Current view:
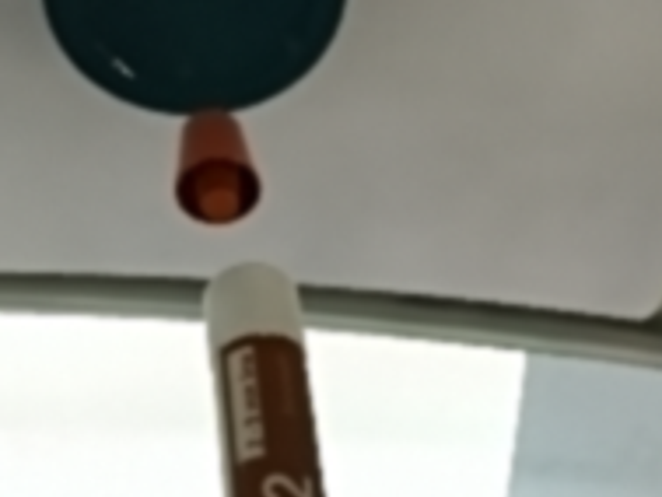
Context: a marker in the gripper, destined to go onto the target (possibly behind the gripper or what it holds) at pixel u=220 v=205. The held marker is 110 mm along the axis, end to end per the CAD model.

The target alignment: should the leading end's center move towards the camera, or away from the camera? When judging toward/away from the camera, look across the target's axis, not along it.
Away

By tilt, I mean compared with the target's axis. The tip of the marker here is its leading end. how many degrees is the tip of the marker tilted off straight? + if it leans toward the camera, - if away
+8°

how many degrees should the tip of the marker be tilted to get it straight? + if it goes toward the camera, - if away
-8°

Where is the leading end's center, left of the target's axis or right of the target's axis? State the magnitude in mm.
Right, 4 mm
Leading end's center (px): [249, 292]
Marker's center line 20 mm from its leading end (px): [261, 378]
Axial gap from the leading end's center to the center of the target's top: 33 mm
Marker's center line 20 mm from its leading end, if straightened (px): [258, 368]
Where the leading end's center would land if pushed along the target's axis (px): [235, 190]
